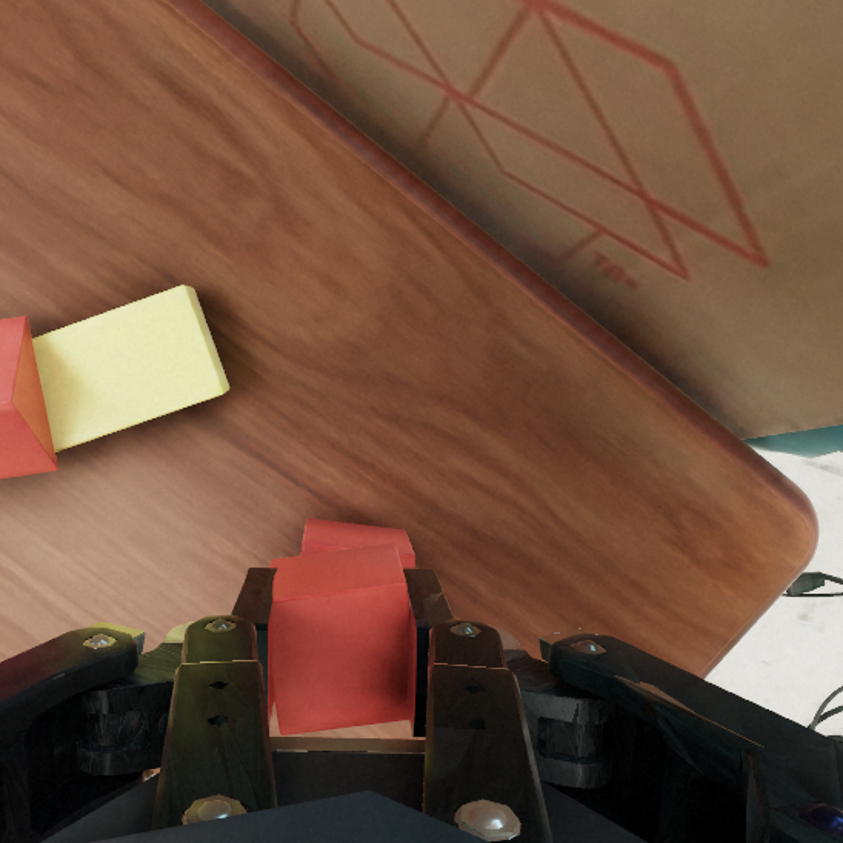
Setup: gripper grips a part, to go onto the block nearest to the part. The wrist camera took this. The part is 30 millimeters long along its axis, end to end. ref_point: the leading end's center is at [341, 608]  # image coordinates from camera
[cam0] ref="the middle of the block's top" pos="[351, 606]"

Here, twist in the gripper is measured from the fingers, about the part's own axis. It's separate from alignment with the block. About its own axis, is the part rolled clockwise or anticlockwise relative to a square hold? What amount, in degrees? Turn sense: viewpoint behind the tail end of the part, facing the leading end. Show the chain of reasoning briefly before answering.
Across its leading end, its midline runs from [279, 616] to [403, 600]
Square in the fingers, that would run from [279, 607] to [404, 609]
So it's rolled about 9° anticlockwise
Answer: anticlockwise, 9°
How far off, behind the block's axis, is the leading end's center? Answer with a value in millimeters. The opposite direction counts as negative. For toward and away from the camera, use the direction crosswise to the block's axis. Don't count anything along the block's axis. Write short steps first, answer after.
Leading end at [341, 608], block at [351, 606]
Gap along the axis ≈ 10.9 mm
Pushed straight on, it lands at [341, 594]
Its miss has a component of 12.6 px toward the viewer
Scale that way ≈ 3.84 px/mm
Offset = 12.6 / 3.84 = 3.3 mm
Answer: -3.3
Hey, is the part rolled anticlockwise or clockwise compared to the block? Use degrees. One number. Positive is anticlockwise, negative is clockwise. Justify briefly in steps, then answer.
Across its leading end, its midline runs from [279, 616] to [403, 600]
Matched to the block, that would run from [279, 601] to [403, 616]
So it's rolled about 15° anticlockwise
Answer: 15
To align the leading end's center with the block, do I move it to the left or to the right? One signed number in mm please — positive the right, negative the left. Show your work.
Leading end at [341, 608], block at [351, 606]
Gap along the axis ≈ 10.9 mm
Pushed straight on, it lands at [341, 594]
Its miss has a component of 9.8 px to the left
Scale that way ≈ 4.01 px/mm
Offset = 9.8 / 4.01 = 2.4 mm
Answer: 2.4
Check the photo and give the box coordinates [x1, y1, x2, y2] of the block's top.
[287, 541, 417, 668]
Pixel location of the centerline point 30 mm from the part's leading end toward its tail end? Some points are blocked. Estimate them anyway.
[342, 662]
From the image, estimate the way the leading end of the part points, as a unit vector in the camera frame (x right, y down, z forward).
[0.01, -0.19, 0.98]
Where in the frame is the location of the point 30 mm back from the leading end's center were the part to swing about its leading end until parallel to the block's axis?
[343, 660]
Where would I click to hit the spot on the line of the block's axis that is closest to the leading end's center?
[352, 621]
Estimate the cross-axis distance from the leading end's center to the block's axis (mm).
4.1 mm
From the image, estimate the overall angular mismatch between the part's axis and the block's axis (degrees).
1°
